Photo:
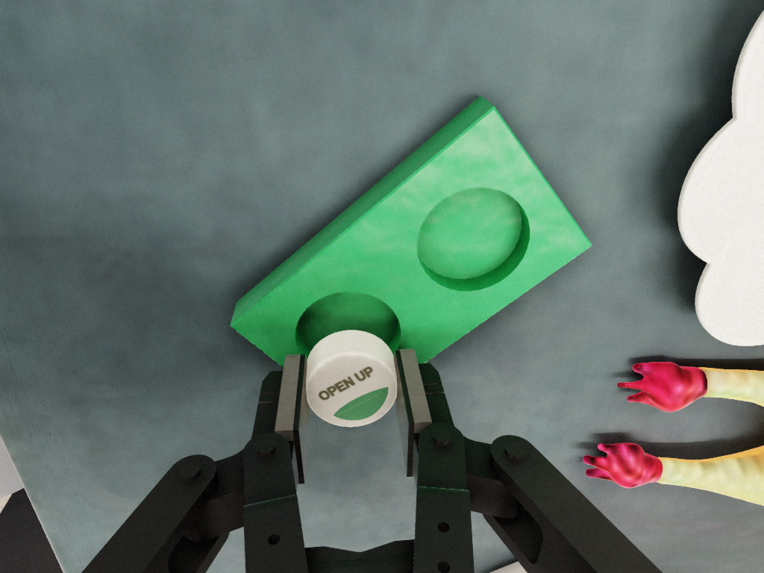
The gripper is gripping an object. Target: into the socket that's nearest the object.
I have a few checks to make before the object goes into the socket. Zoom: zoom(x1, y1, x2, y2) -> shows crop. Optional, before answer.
zoom(210, 230, 440, 460)
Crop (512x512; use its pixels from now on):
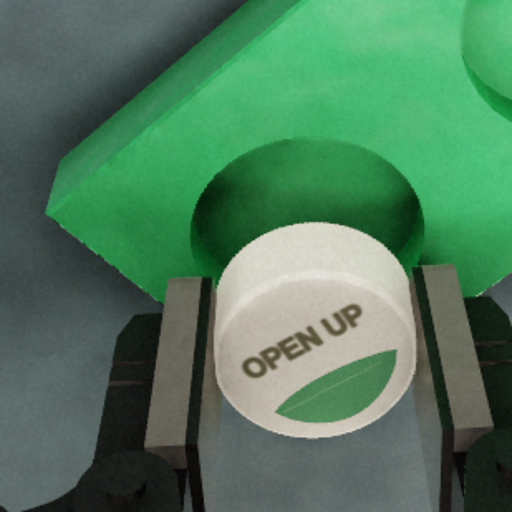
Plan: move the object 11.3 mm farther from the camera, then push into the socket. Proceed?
No. That move goes the wrong way. Tilt the object's back end 4.1° farther from the camera, pivoting on its leading end. Move the object 11.3 mm closer to the camera. Then slide it straight in.
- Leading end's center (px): (313, 306)
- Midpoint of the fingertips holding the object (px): (315, 344)
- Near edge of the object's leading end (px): (309, 221)
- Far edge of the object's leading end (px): (317, 385)
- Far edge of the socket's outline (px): (313, 328)
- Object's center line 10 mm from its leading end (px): (315, 344)
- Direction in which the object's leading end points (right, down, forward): [-0.08, -0.44, 0.89]
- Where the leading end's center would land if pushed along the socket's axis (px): (313, 294)
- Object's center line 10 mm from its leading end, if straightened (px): (316, 348)
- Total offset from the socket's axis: 11.3 mm
